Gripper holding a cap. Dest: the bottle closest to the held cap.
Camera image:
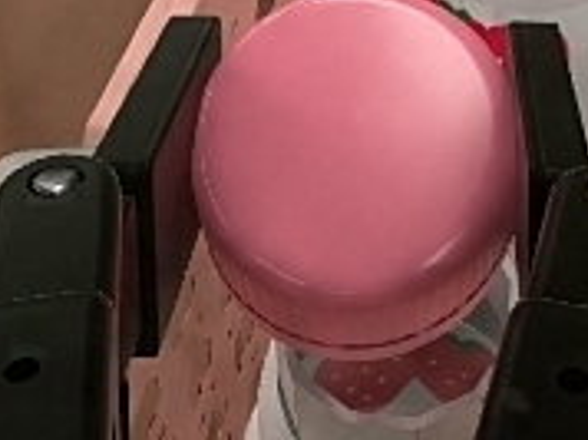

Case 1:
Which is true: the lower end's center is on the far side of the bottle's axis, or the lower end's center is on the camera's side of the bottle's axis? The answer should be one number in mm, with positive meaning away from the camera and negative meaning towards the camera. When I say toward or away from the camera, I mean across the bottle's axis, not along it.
-0.7
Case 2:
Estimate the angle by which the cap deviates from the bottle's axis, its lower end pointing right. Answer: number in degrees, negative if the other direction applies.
0
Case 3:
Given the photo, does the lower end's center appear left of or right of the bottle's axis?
left
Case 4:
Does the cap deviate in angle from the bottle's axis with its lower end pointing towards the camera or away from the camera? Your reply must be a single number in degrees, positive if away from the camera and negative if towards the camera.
14
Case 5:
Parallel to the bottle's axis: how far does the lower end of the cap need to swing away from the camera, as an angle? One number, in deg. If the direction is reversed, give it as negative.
-14
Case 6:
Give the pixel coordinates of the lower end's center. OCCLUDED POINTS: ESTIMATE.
x=360, y=186
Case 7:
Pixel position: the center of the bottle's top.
x=397, y=298
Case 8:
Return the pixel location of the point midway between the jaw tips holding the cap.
x=366, y=85
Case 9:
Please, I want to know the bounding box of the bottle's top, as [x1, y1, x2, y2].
[273, 192, 520, 426]
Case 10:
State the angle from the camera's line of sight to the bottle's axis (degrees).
34°
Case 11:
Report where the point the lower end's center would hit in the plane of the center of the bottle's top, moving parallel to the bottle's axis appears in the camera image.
x=369, y=306
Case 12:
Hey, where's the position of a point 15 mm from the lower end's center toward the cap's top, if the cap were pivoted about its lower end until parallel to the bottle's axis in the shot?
x=354, y=101
